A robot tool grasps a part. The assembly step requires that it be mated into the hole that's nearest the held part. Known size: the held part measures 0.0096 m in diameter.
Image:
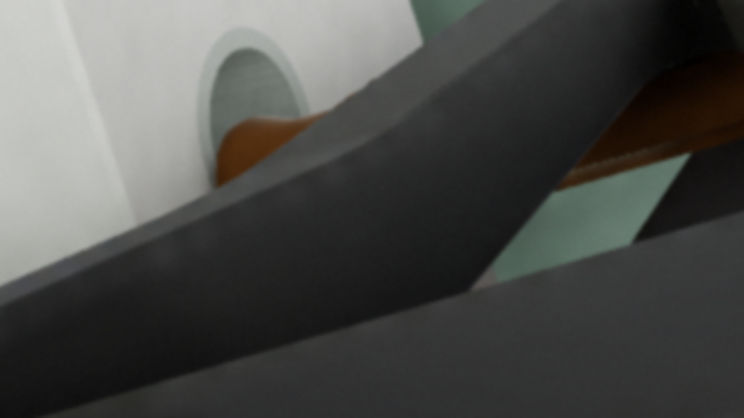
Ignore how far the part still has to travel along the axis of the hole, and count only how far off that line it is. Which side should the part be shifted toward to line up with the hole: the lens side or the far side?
the far side
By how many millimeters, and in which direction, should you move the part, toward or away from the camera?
4 mm away from the camera
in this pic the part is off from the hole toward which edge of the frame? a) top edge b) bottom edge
b
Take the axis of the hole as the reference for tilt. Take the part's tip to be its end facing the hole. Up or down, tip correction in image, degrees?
Up 5°
